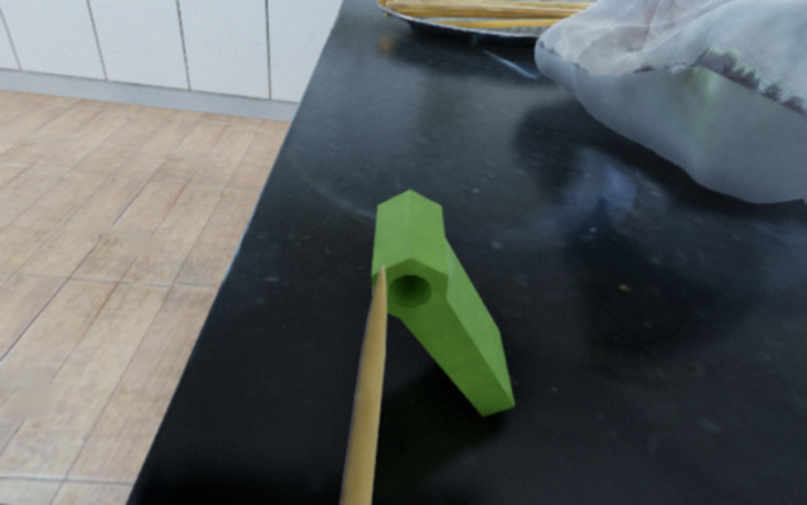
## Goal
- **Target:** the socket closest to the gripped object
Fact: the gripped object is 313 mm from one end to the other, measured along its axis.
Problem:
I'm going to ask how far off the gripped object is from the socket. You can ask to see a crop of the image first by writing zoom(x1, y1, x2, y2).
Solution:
zoom(310, 190, 470, 350)
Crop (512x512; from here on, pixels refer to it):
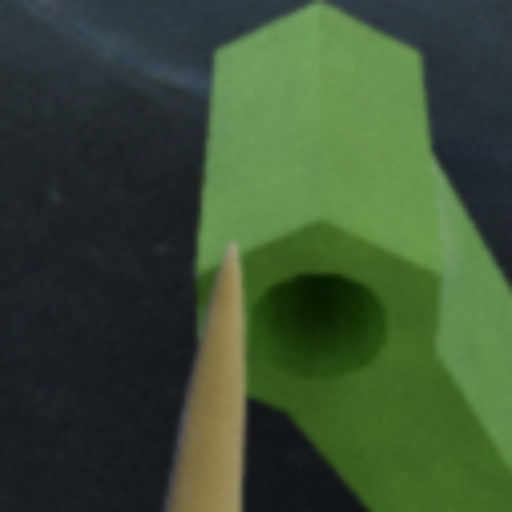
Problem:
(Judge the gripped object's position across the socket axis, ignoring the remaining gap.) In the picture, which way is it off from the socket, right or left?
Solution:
left
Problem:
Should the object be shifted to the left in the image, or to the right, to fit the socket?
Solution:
It should be shifted to the right.
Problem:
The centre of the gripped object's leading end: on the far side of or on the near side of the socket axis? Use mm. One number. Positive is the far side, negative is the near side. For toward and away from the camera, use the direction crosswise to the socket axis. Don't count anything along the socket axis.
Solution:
-8.0
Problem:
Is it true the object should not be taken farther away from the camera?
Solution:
No
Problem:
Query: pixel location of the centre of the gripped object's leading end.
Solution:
(232, 246)
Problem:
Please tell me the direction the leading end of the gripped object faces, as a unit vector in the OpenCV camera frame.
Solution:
[0.03, -0.65, 0.76]
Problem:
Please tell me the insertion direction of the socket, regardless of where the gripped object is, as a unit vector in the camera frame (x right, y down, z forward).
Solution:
[0.00, -0.60, 0.80]
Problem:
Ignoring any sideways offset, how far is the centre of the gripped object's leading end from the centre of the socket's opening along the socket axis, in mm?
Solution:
1.4 mm
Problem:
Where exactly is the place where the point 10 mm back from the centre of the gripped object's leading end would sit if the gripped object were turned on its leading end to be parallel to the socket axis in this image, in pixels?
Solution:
(225, 352)
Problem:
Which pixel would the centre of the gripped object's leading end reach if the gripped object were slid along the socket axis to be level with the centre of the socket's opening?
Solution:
(233, 232)
